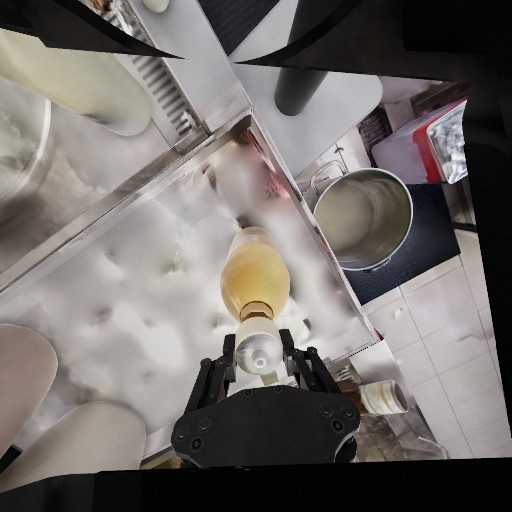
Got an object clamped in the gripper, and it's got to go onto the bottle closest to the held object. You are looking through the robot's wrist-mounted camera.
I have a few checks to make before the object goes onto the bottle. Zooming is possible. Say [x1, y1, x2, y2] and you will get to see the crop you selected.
[200, 290, 300, 390]
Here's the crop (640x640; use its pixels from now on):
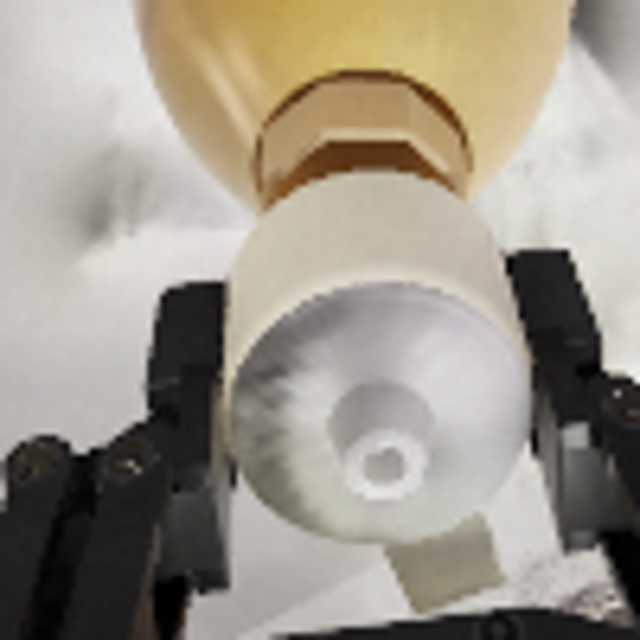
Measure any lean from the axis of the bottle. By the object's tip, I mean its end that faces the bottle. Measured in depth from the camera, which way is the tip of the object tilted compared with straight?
Away from the camera
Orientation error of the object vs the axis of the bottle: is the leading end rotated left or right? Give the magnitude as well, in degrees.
0°
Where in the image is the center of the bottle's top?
(363, 221)
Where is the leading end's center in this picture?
(368, 293)
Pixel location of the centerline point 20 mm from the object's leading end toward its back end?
(377, 395)
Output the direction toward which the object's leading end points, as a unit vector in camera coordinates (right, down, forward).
[-0.04, -0.21, 0.98]
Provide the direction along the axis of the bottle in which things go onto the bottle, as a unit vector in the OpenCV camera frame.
[-0.04, -0.29, 0.96]
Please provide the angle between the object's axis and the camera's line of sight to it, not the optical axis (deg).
34
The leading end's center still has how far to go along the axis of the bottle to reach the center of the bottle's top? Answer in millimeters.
12.5 mm
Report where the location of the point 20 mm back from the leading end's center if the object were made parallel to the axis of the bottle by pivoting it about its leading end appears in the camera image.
(377, 408)
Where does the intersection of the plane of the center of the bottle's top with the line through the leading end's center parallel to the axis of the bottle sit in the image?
(364, 233)
